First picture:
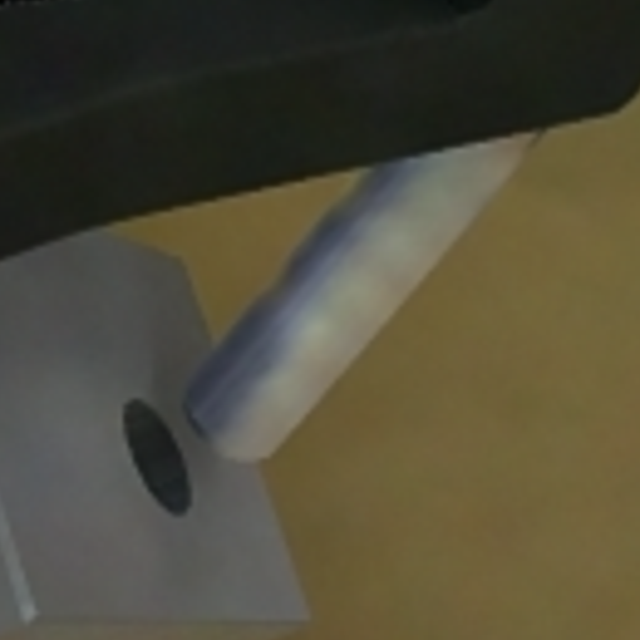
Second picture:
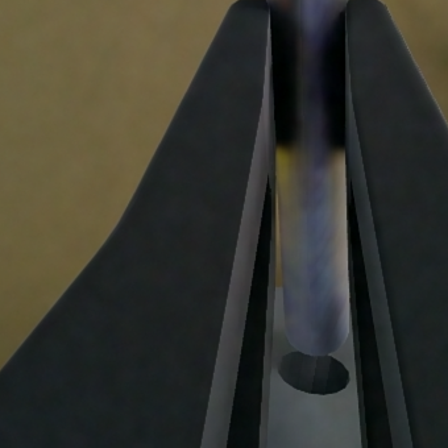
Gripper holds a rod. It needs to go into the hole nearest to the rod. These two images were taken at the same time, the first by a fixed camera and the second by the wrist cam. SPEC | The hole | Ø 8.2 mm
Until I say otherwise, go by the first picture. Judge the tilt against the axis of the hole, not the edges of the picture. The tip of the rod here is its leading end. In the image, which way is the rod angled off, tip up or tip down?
Tip down
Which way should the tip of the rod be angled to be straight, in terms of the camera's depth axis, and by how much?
Toward the camera, 12°
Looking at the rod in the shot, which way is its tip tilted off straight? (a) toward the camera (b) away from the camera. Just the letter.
b
